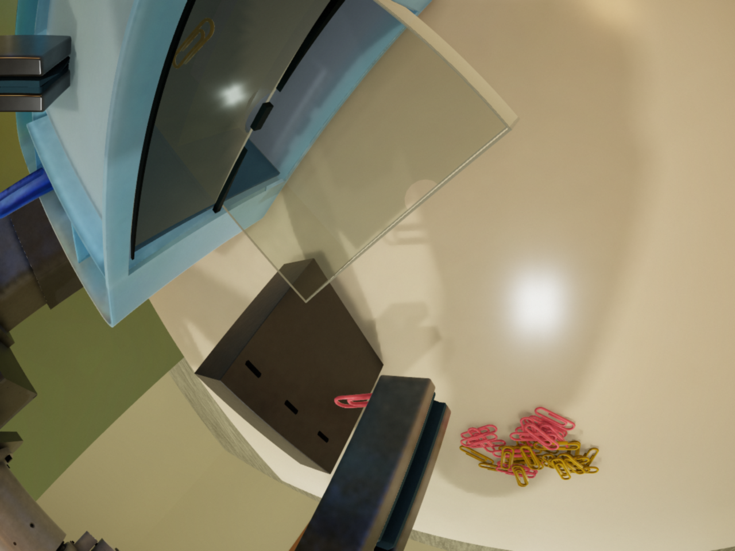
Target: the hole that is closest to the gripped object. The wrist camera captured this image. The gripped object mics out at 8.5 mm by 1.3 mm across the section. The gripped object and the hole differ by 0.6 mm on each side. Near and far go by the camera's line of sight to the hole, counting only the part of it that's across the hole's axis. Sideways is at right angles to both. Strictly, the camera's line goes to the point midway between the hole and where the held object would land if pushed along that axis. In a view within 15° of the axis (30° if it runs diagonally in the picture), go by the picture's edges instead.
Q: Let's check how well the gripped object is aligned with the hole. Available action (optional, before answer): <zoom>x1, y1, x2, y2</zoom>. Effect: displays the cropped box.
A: <zoom>240, 320, 380, 460</zoom>
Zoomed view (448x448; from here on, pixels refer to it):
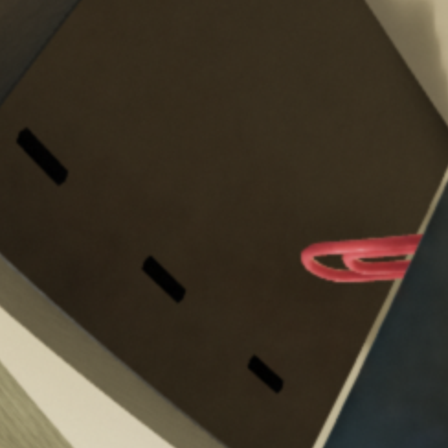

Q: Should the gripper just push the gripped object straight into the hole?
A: Not yet. Swing the gripped object's rear end 11° toward the bottom of the picture and 5° toward the viewer, pivoting on its leading end. Twist it 4° clockwise, as seen from its rear end. Shift the gripped object 5.8 mm toward the bottom of the picture and 0.7 mm toward the viewer. Then guide it straight in.
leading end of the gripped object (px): (305, 264)
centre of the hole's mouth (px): (164, 279)
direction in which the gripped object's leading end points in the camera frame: [-0.87, 0.24, 0.42]
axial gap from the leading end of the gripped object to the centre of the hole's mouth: 24.2 mm
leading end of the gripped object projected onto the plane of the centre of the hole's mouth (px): (175, 240)
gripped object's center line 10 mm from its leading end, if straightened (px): (368, 274)
